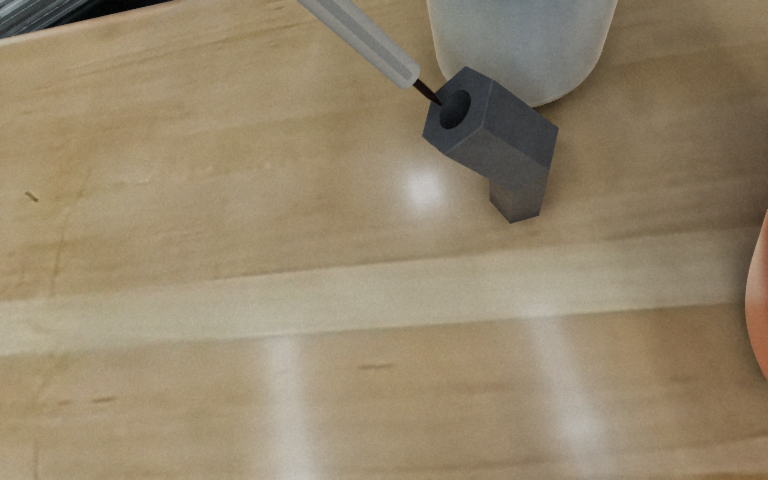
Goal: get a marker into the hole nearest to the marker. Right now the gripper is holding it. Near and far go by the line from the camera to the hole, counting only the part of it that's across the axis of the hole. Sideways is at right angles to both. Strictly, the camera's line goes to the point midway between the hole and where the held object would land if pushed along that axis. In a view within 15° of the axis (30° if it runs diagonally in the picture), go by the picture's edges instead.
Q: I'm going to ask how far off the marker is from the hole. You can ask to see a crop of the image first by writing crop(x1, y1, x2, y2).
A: crop(360, 30, 490, 160)
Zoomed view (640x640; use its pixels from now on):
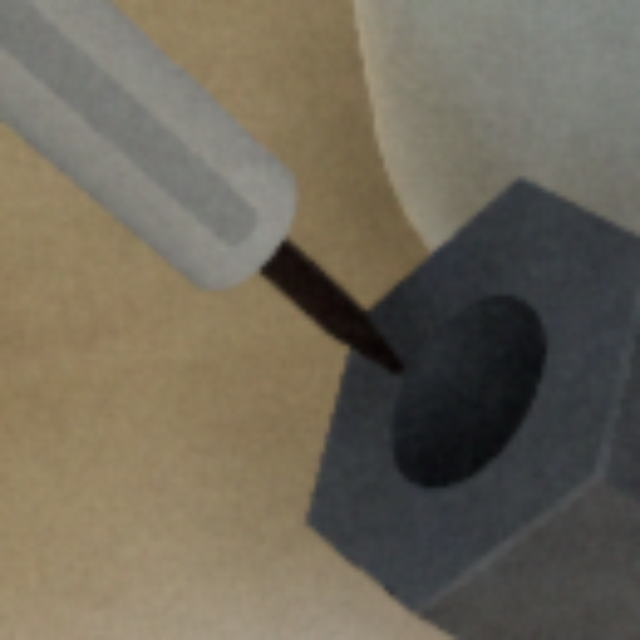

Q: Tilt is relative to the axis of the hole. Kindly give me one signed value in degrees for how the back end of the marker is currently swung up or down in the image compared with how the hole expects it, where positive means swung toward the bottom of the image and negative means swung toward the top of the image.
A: -7°

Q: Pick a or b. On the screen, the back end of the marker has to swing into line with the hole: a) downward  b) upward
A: a

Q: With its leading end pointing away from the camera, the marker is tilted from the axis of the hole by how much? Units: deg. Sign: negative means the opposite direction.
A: 5

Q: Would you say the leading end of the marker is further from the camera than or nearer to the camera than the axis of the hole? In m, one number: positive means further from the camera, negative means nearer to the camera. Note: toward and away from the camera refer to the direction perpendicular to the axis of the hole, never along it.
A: 0.0037

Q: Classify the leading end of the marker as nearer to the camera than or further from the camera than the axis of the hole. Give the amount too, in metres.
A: 0.0037 m further
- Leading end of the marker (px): [398, 369]
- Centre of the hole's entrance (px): [465, 391]
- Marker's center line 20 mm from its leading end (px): [196, 187]
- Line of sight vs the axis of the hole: 52°
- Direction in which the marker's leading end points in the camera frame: [0.65, 0.31, 0.69]
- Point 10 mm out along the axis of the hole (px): [351, 319]
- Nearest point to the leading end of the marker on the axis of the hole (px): [438, 374]
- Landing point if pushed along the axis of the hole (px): [426, 386]
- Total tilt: 9°
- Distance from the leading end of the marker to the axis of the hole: 0.0039 m
